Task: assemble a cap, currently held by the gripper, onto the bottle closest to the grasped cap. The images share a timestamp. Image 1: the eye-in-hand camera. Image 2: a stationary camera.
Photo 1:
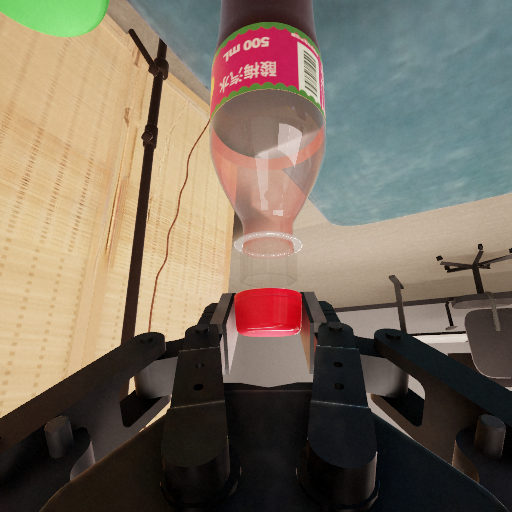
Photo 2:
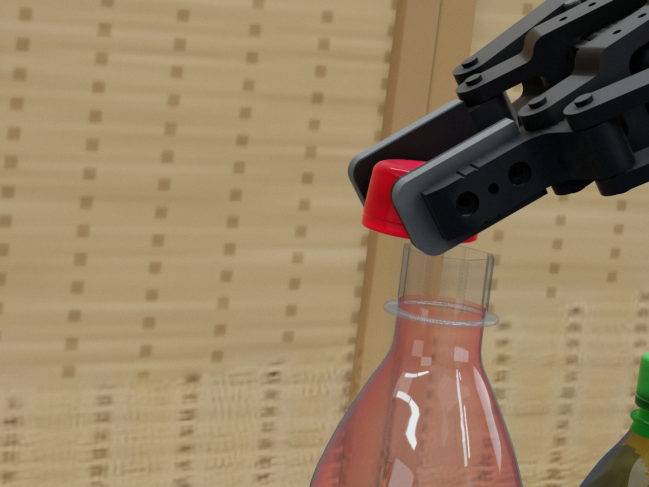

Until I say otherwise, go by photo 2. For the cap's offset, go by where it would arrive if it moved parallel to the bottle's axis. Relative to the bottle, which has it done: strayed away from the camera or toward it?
toward
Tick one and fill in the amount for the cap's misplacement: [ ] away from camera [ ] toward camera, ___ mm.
Toward camera, 2.8 mm
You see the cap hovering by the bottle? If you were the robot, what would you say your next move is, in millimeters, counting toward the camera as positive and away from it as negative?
-2.8 mm
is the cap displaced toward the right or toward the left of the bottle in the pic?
toward the left
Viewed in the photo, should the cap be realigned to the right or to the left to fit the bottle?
Right
